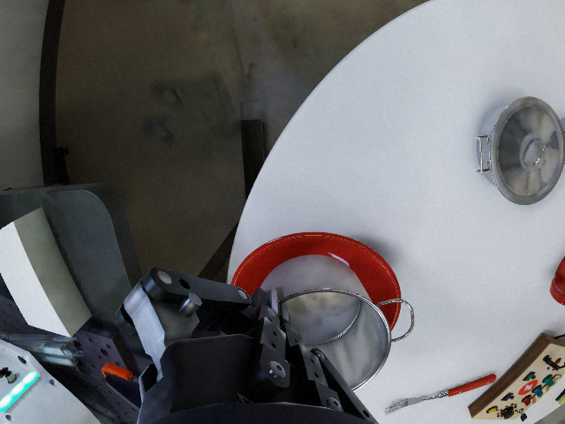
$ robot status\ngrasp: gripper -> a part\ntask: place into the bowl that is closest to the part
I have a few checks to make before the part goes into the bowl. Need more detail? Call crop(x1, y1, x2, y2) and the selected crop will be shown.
crop(150, 144, 430, 424)
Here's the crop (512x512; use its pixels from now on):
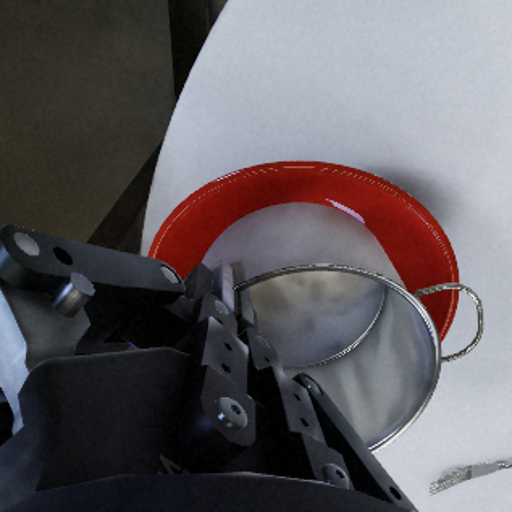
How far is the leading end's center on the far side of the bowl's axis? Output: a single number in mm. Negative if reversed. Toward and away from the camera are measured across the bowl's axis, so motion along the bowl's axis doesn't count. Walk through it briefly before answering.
Leading end at (294, 292), bowl at (300, 308)
Gap along the axis ≈ 14.6 mm
Pushed straight in, it lands at (296, 274)
Its miss has a component of 33.8 px closer to the camera
Scale that way ≈ 1.58 px/mm
Offset = 33.8 / 1.58 = 21.4 mm
So: -21.4
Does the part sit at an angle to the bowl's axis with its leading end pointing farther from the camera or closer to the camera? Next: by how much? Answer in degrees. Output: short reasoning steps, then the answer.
Leading end at (294, 292)
50 mm back along its center line: (305, 355)
If it were straight, that would be at (286, 371)
The difference has a component of 15.1 px closer to the camera
At about 1.79 px/mm, that's 15.1 / 1.79 = 8.4 mm
Its back end leans asin(8.4 / 50) = 10° that way, so its leading end points farther from the camera
So: farther, 10°
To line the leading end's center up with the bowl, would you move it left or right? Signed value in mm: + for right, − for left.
3.4
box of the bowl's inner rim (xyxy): [152, 172, 450, 403]
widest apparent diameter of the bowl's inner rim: 298 px
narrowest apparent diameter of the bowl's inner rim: 231 px
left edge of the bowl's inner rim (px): (152, 293)
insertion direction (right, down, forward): [0.14, -0.34, 0.93]
